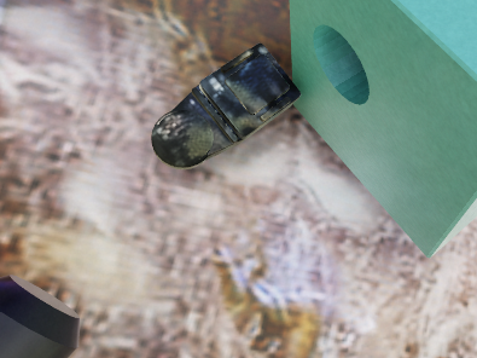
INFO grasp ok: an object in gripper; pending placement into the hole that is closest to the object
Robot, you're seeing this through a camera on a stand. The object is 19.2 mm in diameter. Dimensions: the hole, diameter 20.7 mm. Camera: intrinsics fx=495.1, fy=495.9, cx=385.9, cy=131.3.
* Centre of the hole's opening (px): (340, 66)
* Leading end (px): (45, 296)
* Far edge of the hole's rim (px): (326, 76)
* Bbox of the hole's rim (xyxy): [313, 24, 369, 104]
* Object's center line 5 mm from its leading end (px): (21, 323)
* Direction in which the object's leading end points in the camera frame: [0.49, -0.74, 0.45]
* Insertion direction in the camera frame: [0.74, -0.52, 0.42]
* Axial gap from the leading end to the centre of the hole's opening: 71.1 mm
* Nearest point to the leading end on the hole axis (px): (19, 256)
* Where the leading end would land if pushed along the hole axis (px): (362, 94)
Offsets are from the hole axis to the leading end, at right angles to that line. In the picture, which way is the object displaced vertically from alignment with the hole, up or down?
Down
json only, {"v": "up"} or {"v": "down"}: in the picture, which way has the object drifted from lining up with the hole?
{"v": "down"}
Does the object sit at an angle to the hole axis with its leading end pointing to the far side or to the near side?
Far side
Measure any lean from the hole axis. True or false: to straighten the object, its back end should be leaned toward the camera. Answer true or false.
false
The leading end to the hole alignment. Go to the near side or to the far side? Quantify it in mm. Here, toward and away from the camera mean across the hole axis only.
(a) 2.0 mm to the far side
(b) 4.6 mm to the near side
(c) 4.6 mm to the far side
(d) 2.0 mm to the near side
a
